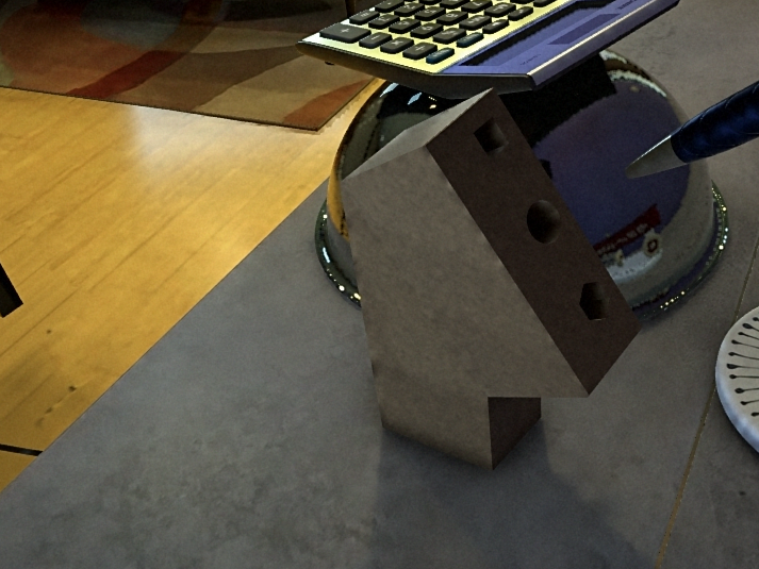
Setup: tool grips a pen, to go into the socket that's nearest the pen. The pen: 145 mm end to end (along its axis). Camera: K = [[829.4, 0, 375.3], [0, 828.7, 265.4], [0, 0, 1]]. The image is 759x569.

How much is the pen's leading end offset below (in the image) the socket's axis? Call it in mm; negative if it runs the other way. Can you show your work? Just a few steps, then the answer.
Leading end at x=628, y=173, socket at x=544, y=222
Gap along the axis ≈ 33.1 mm
Pushed straight in, it lands at x=533, y=200
Its miss has a component of 23.6 px toward the top of the picture
Scale that way ≈ 3.65 px/mm
Offset = 23.6 / 3.65 = 6.5 mm
So: -6.5
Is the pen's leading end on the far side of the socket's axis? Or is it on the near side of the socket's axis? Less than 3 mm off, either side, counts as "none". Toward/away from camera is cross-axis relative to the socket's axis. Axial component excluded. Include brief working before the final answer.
Leading end at x=628, y=173, socket at x=544, y=222
Gap along the axis ≈ 33.1 mm
Pushed straight in, it lands at x=533, y=200
Its miss has a component of 4.7 px to the near side
Scale that way ≈ 2.67 px/mm
Offset = 4.7 / 2.67 = 1.8 mm
So: none
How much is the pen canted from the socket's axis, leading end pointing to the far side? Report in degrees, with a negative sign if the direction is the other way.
-5
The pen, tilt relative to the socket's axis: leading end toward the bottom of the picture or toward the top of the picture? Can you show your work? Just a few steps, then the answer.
Leading end at x=628, y=173
30 mm back along its center line: x=739, y=118
If it were straight, that would be at x=740, y=141
The difference has a component of 21.9 px toward the top of the picture
At about 4.76 px/mm, that's 21.9 / 4.76 = 4.6 mm
Its tail end leans asin(4.6 / 30) = 9° that way, so its leading end points toward the bottom of the picture
So: down
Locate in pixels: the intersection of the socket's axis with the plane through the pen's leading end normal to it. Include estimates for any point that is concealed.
x=639, y=198
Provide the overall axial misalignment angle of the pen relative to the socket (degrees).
10 degrees
